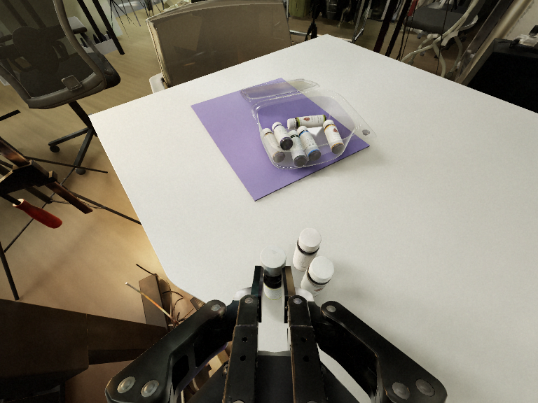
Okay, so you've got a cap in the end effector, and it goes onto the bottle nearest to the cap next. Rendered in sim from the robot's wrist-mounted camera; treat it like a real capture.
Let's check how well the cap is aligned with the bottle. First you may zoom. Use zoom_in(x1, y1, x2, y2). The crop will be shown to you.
zoom_in(230, 220, 330, 320)
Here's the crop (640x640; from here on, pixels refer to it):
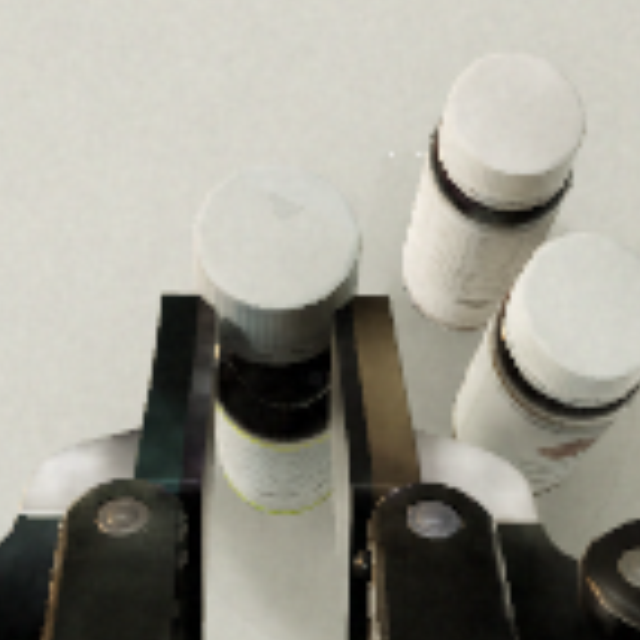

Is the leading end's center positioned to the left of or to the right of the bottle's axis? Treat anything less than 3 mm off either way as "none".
none

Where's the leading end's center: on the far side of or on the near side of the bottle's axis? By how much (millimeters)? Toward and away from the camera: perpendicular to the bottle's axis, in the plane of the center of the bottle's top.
far side, 1 mm

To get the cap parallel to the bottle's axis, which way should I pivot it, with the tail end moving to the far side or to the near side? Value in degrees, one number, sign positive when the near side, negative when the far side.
11

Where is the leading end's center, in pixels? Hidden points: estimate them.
[274, 288]

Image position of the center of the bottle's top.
[286, 342]

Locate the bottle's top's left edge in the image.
[230, 341]

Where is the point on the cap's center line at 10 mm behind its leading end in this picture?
[276, 248]

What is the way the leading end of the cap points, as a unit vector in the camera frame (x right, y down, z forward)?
[-0.01, 0.72, 0.69]

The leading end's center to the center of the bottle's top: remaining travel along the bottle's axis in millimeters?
22 mm

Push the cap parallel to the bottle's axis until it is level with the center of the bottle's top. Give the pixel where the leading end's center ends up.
[274, 336]
